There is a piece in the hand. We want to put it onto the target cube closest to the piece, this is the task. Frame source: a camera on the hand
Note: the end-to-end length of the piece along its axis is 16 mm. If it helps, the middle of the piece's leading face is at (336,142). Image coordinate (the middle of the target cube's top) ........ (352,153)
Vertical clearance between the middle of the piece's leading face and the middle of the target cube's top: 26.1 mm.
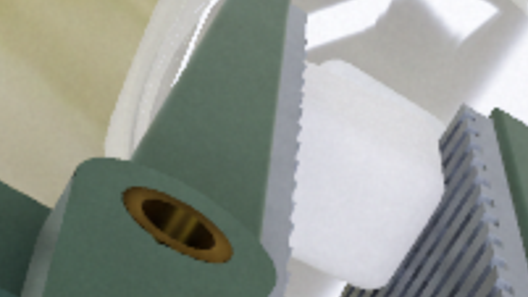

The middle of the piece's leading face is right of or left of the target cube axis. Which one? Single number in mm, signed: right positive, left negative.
-2

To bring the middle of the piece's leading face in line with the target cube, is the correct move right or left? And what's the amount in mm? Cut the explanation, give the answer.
right, 2 mm

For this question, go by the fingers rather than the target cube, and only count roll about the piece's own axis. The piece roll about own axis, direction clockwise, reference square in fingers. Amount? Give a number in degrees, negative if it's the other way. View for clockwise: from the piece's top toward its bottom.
-3.1

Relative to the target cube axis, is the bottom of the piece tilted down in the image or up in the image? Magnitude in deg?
up, 20.8°

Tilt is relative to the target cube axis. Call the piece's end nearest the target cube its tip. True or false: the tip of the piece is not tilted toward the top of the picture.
False

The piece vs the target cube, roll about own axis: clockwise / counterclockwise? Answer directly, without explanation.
counterclockwise

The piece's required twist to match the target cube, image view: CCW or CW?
CW

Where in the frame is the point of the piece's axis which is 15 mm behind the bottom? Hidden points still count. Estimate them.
(334,201)

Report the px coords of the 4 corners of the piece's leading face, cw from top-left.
(291,46), (444,123), (380,235), (229,160)

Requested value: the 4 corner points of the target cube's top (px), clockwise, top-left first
(331,54), (451,130), (374,252), (254,175)

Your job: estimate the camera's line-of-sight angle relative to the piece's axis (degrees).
19.1°

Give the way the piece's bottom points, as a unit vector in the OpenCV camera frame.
[0.03, -0.29, 0.96]

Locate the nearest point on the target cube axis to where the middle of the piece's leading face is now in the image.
(357,145)

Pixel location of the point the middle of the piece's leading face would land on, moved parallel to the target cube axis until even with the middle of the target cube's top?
(334,150)

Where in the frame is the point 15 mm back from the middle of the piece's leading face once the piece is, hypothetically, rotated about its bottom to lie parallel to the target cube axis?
(338,136)
